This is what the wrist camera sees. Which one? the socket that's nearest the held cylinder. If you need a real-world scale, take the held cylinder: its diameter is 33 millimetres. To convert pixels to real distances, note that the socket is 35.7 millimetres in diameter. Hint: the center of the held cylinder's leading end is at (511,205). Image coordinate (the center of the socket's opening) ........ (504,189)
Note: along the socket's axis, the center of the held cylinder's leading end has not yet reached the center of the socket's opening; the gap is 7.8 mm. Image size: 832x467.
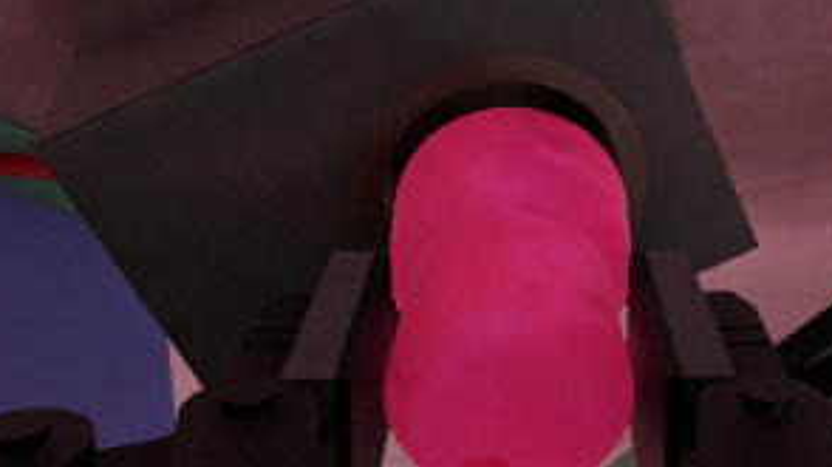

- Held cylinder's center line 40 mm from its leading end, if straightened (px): (549,377)
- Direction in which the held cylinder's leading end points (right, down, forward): [-0.03, -0.42, 0.91]
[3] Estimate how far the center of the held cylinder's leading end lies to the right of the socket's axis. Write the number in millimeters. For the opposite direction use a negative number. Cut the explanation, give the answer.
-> +0.5
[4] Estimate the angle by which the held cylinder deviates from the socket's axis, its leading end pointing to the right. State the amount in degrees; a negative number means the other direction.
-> +6
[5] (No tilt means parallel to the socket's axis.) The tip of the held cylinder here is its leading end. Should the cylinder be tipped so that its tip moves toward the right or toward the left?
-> Its tip should move toward the left.
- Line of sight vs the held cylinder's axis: 30 deg
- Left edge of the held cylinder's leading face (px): (400,223)
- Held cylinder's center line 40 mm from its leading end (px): (509,377)
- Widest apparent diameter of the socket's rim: 239 px
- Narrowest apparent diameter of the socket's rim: 206 px
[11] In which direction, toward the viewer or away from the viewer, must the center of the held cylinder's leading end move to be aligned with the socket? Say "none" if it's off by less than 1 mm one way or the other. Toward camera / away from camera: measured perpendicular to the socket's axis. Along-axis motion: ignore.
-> Away
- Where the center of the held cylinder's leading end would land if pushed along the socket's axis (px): (505,178)
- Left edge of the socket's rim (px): (386,215)
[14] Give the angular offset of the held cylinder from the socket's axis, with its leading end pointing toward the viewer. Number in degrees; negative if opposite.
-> -1
